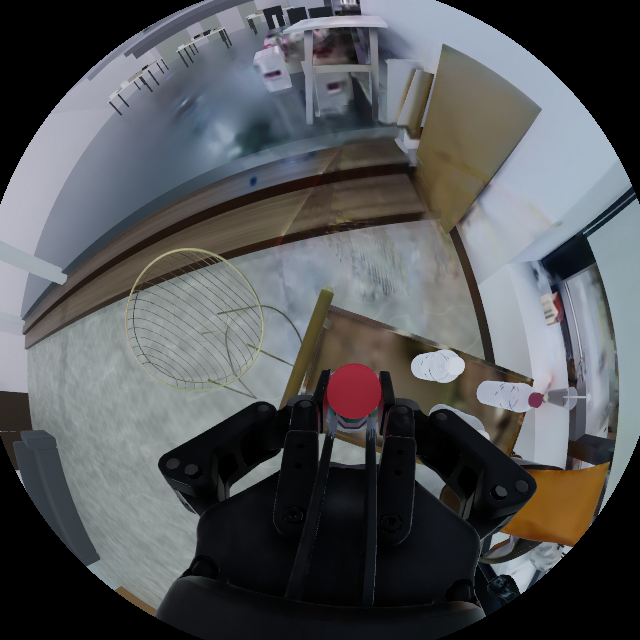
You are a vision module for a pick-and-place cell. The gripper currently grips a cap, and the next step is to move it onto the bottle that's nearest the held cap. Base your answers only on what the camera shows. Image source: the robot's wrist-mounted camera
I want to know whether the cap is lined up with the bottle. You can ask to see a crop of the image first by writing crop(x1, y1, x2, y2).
crop(310, 340, 440, 470)
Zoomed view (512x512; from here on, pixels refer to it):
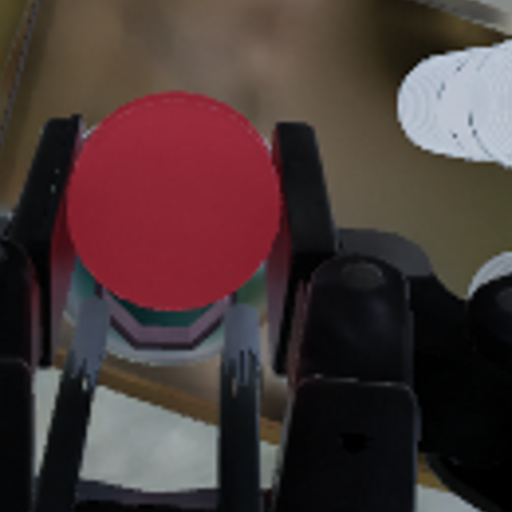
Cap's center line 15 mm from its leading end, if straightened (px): (172, 204)
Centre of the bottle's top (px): (167, 282)

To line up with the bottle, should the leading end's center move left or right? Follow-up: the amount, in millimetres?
1.2 mm left

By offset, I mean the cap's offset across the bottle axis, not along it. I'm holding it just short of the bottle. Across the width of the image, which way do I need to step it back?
To the left.
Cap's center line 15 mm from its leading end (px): (173, 203)

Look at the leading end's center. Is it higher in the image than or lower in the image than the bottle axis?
Higher

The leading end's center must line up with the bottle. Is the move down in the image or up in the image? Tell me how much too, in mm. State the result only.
16.0 mm down

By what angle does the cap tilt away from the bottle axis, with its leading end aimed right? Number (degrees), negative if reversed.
-0.6
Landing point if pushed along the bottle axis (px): (175, 189)
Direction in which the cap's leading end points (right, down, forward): [0.15, 0.20, 0.97]
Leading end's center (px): (174, 193)
